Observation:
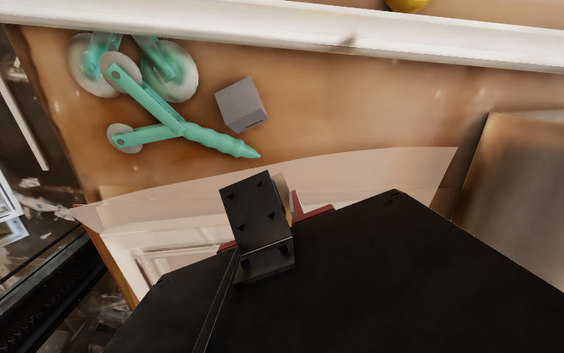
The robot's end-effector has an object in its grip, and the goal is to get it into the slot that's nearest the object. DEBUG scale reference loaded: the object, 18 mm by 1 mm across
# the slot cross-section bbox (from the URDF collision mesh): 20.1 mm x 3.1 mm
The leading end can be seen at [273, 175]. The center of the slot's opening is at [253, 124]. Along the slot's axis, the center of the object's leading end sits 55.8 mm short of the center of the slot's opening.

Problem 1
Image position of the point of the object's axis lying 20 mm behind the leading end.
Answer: [280, 194]

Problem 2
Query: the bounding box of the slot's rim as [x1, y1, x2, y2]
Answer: [244, 119, 263, 128]

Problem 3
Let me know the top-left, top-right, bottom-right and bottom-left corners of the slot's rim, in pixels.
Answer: [244, 127], [262, 119], [263, 120], [245, 128]

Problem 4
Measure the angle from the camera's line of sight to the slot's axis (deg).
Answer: 66

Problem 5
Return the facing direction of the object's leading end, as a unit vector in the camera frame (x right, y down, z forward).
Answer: [-0.36, -0.92, 0.14]

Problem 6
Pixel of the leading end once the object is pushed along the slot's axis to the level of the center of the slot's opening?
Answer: [254, 125]

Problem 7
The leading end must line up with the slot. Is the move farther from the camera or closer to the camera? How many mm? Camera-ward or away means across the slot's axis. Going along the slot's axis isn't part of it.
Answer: Unclear from this view: somewhere between 9.0 mm closer and 2.0 mm farther. A closer look or another angle would help.

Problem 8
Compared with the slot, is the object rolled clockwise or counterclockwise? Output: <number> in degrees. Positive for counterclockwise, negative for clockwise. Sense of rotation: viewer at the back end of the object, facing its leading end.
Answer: -7
